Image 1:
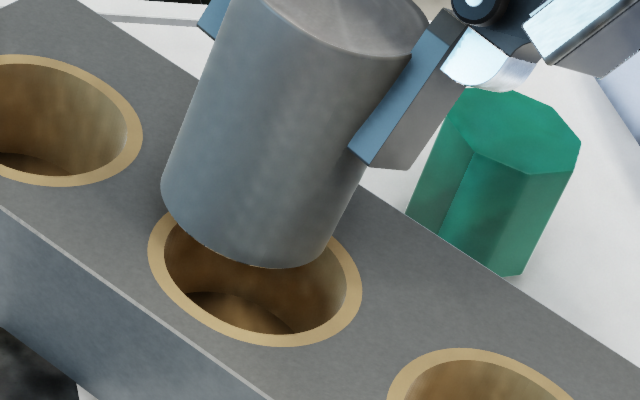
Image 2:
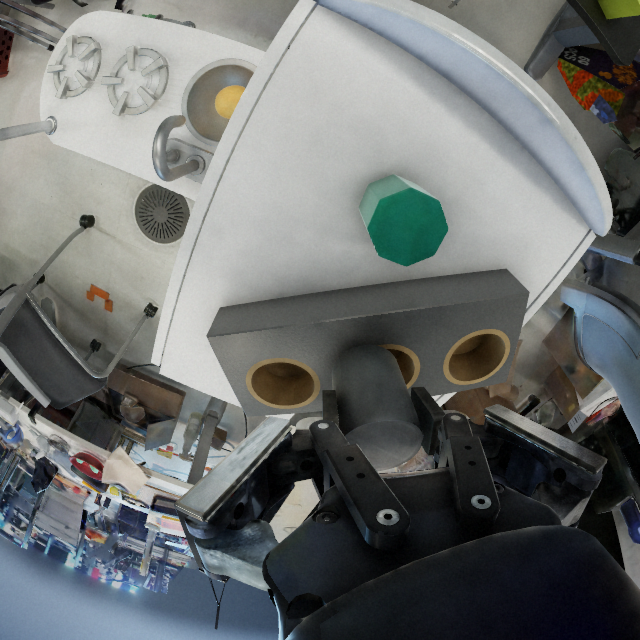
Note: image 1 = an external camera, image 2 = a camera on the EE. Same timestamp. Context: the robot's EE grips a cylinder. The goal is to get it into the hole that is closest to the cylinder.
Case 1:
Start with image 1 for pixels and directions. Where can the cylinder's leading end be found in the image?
(243, 211)
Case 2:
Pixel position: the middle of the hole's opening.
(256, 267)
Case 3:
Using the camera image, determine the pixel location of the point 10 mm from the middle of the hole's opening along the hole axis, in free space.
(267, 236)
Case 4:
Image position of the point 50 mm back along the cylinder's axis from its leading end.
(320, 42)
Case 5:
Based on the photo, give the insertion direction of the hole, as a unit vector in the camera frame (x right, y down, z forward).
[-0.28, 0.75, 0.60]
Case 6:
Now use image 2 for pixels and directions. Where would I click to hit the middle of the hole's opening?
(382, 374)
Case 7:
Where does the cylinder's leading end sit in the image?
(365, 371)
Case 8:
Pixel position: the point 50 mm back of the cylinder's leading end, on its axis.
(377, 431)
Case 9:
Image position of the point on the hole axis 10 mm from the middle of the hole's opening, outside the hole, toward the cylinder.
(384, 384)
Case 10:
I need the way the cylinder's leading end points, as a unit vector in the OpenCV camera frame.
[-0.01, -0.48, 0.88]
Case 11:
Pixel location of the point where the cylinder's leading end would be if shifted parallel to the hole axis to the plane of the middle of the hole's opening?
(364, 366)
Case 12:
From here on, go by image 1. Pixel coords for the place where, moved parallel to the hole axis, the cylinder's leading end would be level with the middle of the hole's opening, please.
(238, 225)
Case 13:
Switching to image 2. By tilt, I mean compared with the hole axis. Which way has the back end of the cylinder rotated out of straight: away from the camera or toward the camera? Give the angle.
Toward the camera, 6°
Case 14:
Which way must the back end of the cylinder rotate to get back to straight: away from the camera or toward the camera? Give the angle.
Away from the camera, 6°
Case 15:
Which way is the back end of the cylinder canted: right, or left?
It's canted right.
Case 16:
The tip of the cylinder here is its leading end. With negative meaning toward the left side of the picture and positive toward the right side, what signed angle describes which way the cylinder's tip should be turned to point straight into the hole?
+3°
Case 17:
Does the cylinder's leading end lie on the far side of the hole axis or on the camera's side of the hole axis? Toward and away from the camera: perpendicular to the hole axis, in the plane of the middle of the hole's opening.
Camera's side
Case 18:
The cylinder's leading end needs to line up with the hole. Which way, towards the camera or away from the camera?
Away
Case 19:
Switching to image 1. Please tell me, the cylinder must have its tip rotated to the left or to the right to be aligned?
To the right.
